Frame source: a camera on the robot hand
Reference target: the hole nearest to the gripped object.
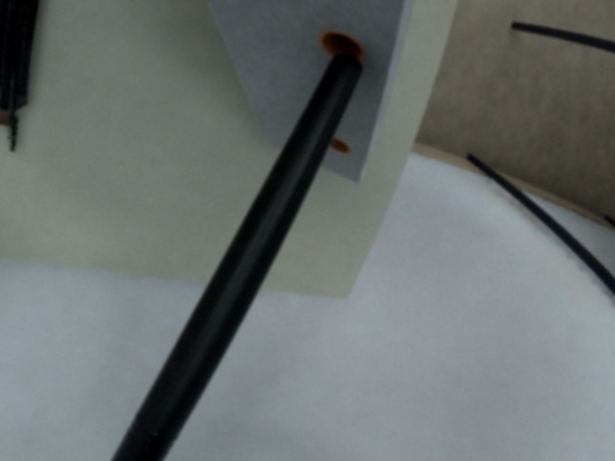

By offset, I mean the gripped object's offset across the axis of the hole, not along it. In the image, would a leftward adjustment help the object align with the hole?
Yes
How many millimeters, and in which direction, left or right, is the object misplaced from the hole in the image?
3.4 mm, right
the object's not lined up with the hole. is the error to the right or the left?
to the right
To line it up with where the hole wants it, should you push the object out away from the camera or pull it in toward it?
Pull in
